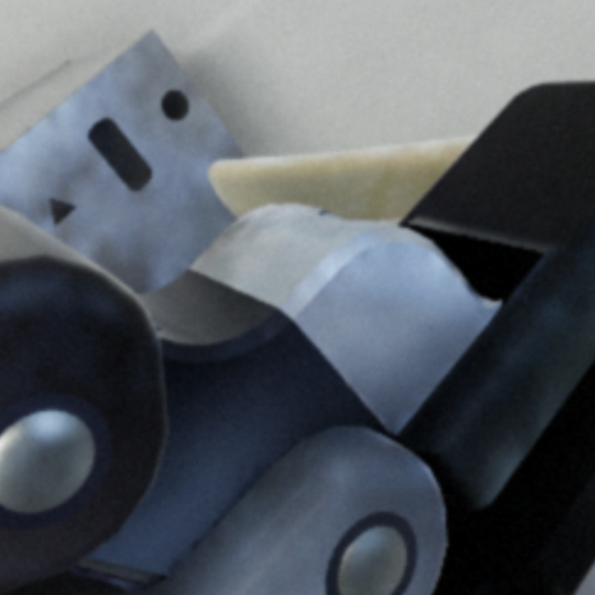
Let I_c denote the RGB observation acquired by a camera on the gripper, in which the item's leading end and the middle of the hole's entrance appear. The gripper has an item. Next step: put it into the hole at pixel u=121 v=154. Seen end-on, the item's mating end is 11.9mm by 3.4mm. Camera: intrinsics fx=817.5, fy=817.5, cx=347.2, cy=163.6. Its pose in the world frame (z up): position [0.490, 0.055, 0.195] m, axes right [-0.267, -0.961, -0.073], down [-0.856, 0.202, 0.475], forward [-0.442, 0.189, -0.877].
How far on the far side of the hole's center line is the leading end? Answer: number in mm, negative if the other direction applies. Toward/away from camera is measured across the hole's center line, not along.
4
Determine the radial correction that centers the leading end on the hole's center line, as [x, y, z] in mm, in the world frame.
[9.5, 1.6, -1.3]
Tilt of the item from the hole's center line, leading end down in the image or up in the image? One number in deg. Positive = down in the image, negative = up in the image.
-1.5
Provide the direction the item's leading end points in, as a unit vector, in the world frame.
[-0.20, 0.78, -0.59]
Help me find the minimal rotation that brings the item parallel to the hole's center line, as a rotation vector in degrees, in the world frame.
[1, 1, 1]
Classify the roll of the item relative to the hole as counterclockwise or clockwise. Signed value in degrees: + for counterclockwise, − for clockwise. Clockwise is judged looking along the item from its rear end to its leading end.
0.3
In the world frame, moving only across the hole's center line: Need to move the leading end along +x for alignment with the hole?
yes
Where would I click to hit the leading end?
(224, 193)
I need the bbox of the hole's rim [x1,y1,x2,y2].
[88, 117, 151, 191]
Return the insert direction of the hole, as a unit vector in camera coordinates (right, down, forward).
[-0.67, 0.08, 0.74]
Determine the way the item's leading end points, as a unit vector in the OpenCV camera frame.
[-0.66, 0.05, 0.75]
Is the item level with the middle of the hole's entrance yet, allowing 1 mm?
no
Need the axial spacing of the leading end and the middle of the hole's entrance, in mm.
26 mm
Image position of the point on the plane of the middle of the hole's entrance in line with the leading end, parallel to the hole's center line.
(147, 200)
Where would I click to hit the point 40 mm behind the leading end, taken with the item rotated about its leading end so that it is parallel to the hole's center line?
(402, 177)
